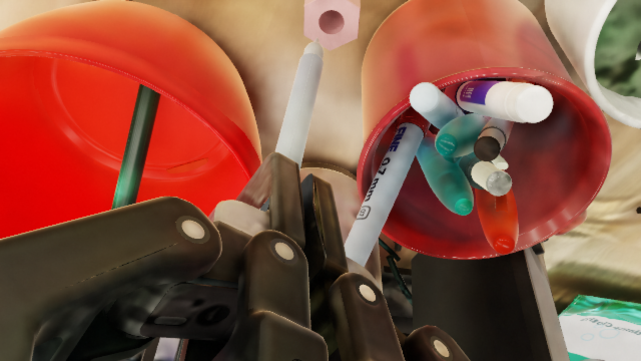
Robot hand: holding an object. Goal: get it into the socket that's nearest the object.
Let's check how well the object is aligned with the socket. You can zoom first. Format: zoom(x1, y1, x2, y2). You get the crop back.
zoom(270, 0, 380, 110)
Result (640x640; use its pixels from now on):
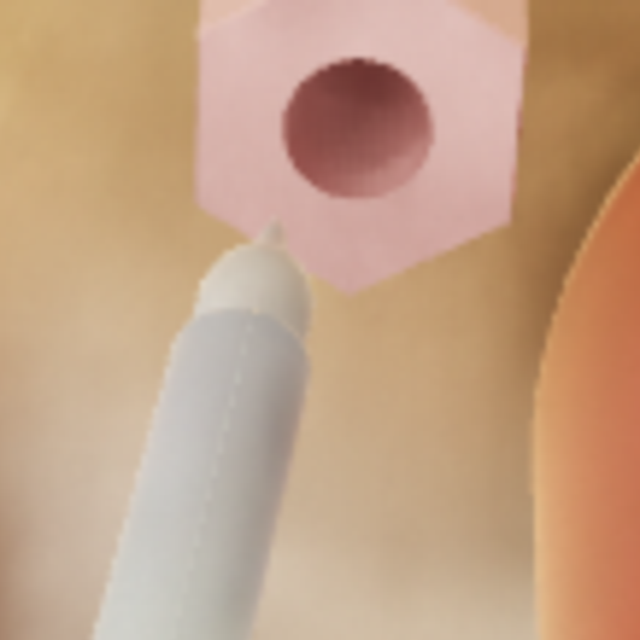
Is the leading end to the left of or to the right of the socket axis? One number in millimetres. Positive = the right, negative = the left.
-4.5
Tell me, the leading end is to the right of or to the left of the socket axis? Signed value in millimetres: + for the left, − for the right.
4.5
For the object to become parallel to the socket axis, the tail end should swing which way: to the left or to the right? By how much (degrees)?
right, 6 degrees
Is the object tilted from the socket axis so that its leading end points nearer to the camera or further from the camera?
nearer
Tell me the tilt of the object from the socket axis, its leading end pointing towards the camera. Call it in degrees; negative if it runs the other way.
10
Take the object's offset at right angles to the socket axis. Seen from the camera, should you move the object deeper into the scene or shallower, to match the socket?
Shallower
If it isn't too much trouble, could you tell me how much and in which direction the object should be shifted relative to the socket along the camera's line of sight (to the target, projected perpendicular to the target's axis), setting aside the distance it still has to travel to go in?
1.8 mm toward the camera
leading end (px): [277, 219]
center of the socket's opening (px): [357, 130]
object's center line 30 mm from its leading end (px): [195, 550]
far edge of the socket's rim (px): [352, 199]
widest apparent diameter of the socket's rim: 151 px
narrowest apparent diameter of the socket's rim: 140 px
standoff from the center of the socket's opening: 9.1 mm
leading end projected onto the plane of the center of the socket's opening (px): [283, 152]
